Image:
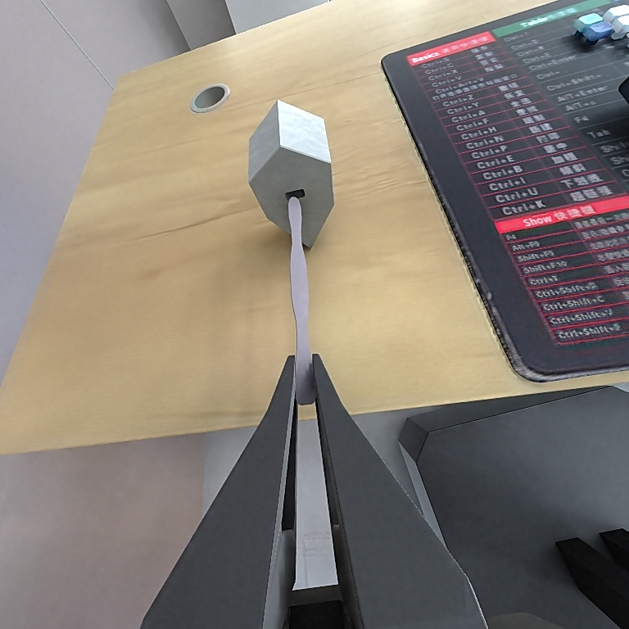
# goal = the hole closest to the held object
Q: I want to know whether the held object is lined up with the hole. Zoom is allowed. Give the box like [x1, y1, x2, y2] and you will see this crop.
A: [250, 150, 350, 250]
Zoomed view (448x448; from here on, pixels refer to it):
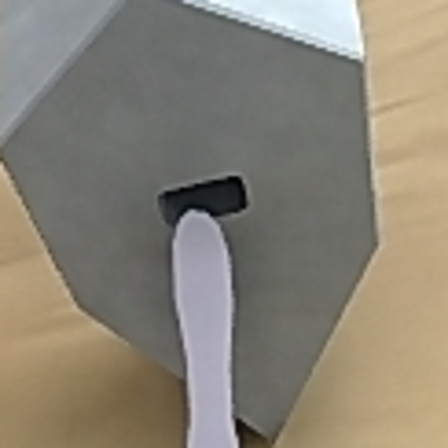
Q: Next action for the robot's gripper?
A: Twist the held object 23° counterclockwise, as seen from its tail end. Shift the held object 3.8 mm away from the camera. Then slide it straight in.
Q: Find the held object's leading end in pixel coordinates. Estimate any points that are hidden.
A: [198, 212]
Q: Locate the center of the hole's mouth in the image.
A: [202, 201]
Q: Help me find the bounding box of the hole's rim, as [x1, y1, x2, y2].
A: [154, 173, 250, 228]
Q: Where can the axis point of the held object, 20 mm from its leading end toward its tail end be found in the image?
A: [205, 329]
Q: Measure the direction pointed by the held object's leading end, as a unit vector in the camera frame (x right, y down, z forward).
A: [-0.08, -0.95, 0.29]
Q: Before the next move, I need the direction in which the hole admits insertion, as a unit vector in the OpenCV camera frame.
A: [-0.10, -0.94, 0.32]
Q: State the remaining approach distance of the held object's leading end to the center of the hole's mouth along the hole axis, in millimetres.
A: 6.4 mm
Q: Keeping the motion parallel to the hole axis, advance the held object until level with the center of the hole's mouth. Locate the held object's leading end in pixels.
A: [195, 178]
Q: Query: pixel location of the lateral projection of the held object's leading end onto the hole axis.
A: [205, 235]
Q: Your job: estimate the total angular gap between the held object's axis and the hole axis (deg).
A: 2°
